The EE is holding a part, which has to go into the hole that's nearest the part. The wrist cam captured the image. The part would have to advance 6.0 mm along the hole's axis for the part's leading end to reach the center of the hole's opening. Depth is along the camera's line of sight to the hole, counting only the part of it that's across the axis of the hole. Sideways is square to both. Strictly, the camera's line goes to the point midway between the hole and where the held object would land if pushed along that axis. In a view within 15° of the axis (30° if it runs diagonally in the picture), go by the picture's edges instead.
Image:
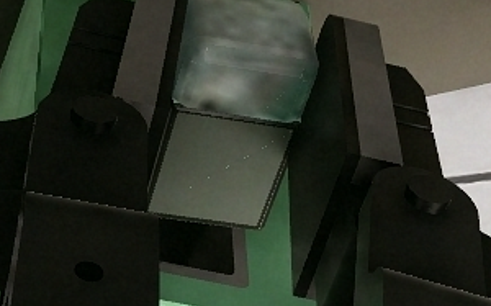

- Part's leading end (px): (196, 188)
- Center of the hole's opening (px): (166, 213)
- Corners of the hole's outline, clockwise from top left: (100, 153), (228, 181), (235, 276), (98, 248)
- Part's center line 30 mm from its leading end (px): (248, 32)
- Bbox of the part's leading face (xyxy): [132, 144, 263, 234]
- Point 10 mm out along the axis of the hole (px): (188, 173)
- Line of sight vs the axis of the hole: 44°
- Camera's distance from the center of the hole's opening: 19.0 cm
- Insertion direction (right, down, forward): [-0.34, 0.66, 0.67]
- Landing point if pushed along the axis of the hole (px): (182, 211)
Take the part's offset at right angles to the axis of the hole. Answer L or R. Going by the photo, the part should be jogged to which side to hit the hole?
L
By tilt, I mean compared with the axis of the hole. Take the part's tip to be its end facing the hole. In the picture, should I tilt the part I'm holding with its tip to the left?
Yes
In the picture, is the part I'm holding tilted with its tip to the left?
No
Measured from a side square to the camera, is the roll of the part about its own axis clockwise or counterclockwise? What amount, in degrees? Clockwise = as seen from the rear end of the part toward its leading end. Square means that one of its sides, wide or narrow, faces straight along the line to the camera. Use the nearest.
Counterclockwise, 16°
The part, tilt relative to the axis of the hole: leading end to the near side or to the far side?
Near side
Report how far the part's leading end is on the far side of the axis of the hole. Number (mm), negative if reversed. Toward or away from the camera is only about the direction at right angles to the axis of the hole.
2.1
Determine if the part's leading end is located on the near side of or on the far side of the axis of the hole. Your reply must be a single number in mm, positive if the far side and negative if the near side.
2.1
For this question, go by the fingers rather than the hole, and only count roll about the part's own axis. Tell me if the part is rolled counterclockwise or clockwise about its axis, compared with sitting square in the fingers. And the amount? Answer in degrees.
Counterclockwise, 9°
